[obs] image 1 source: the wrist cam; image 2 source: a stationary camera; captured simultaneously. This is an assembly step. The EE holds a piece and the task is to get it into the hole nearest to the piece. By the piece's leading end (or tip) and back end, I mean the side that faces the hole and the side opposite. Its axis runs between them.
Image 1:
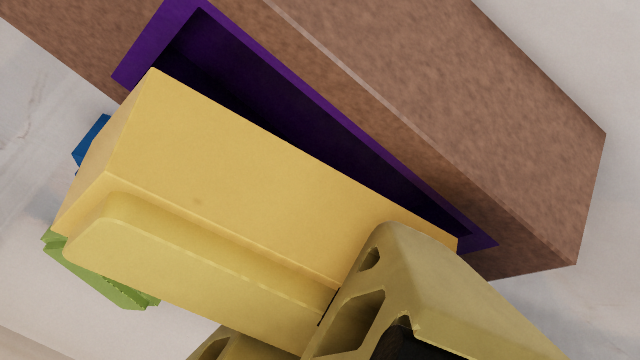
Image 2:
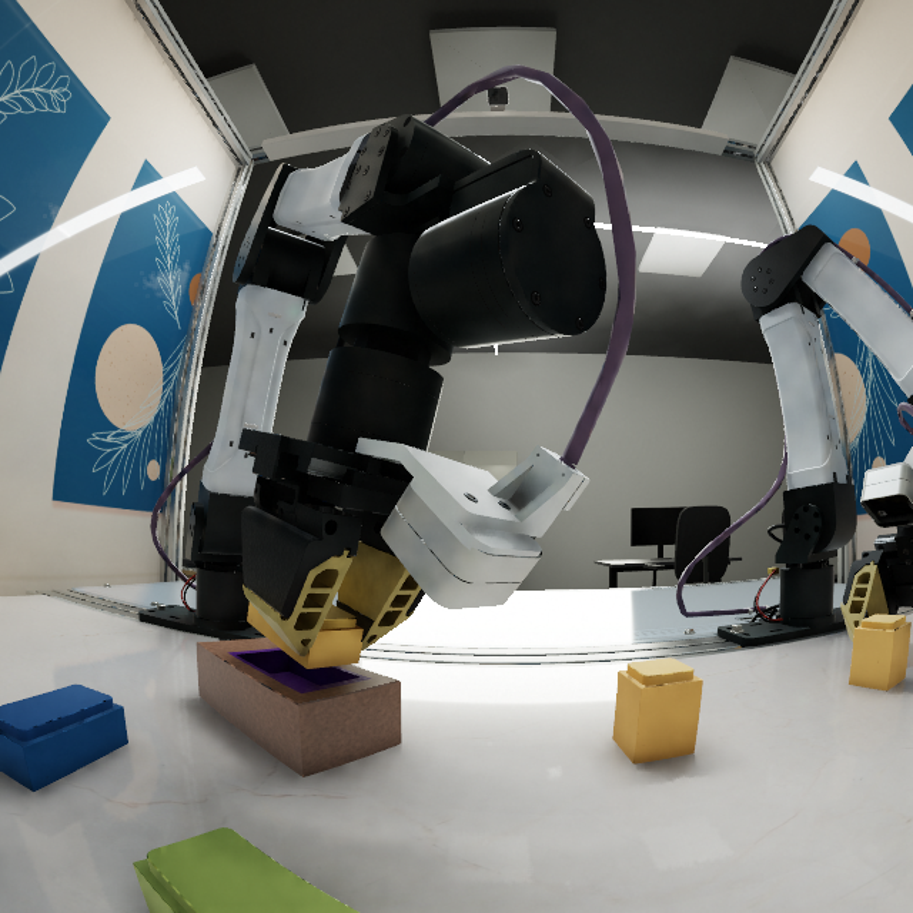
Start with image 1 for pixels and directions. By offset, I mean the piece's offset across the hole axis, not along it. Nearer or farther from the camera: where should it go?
farther

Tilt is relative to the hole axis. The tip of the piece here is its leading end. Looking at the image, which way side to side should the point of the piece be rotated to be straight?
Right

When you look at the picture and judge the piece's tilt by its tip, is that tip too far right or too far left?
The tip is too far left.
